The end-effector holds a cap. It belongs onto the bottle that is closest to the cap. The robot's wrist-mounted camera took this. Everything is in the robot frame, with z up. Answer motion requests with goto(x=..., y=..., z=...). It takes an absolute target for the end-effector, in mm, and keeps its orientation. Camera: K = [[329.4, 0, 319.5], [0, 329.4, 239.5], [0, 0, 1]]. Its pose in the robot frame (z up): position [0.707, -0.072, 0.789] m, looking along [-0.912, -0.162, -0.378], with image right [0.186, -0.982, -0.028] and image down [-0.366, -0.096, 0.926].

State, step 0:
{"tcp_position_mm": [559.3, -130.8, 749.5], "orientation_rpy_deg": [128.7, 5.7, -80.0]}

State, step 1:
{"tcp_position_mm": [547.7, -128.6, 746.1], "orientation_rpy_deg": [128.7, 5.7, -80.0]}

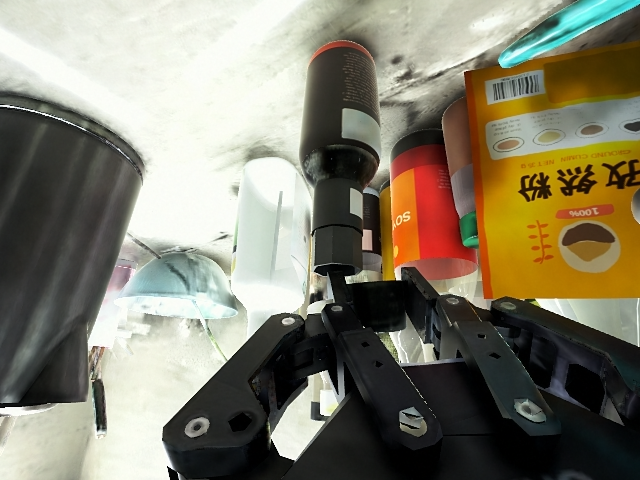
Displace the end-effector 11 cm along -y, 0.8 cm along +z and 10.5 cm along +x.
goto(x=652.7, y=-238.6, z=754.1)
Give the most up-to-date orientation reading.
[128.7, 5.7, -80.0]
